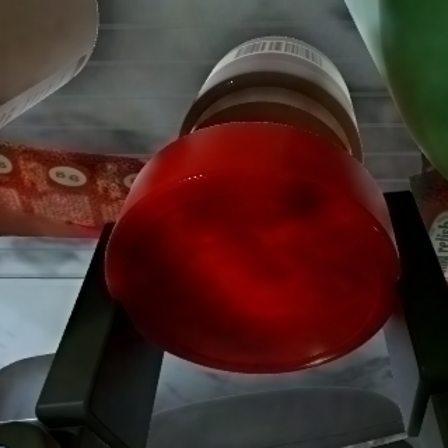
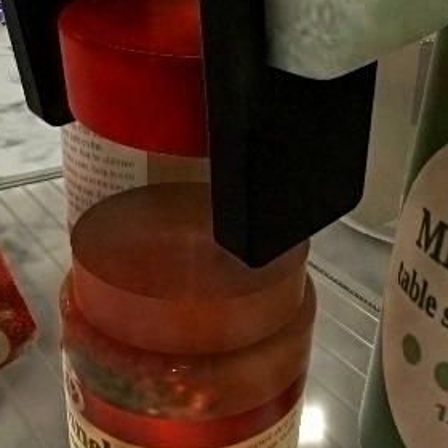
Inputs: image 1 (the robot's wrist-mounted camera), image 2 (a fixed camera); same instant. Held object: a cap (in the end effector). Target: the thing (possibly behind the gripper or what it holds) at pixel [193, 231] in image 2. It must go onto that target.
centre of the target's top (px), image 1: [266, 191]
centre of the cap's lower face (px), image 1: [259, 241]
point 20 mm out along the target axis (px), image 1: [258, 244]
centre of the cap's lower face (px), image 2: [219, 93]
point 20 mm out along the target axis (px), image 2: [197, 119]
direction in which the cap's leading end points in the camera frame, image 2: [-0.03, 0.85, 0.53]
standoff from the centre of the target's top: 24 mm
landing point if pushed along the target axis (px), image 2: [213, 228]
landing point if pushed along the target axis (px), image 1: [268, 176]

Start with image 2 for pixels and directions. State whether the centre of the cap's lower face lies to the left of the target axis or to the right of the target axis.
right

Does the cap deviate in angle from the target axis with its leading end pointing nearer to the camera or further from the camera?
further

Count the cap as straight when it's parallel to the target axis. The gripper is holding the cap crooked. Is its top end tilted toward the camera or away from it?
toward

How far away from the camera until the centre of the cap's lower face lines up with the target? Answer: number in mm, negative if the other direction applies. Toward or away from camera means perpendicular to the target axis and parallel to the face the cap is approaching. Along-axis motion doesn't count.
-2

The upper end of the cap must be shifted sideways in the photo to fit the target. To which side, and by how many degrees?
Right, 3.9°

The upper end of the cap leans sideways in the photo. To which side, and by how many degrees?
Left, 3.9°
